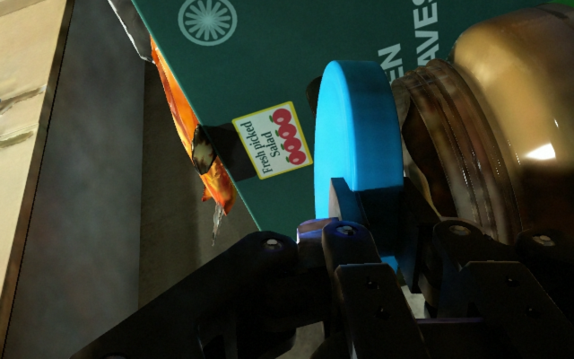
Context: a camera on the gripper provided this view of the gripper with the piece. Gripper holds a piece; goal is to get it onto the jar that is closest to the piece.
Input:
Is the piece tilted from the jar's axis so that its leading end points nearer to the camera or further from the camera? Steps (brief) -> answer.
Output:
If it were straight, the piece would be seen about 87° from end-on
It's seen about 77° from end-on
Its rear end leans 87 - 77 = 10° nearer to the camera, so its leading end points further from the camera
=> further
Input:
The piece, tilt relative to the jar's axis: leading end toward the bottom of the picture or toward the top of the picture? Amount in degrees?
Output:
down, 15°
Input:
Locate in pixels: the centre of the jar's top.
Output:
[425, 188]
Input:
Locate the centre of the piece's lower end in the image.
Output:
[369, 183]
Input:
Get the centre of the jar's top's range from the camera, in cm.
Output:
19.7 cm
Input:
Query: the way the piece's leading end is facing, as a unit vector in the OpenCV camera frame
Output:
[1.00, -0.02, 0.07]
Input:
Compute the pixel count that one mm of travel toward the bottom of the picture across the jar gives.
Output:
2.7
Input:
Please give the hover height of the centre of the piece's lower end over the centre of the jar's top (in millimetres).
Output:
18.9 mm
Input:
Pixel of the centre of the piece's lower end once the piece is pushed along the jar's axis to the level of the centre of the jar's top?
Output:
[415, 169]
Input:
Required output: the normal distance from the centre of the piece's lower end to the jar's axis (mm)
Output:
10.8 mm
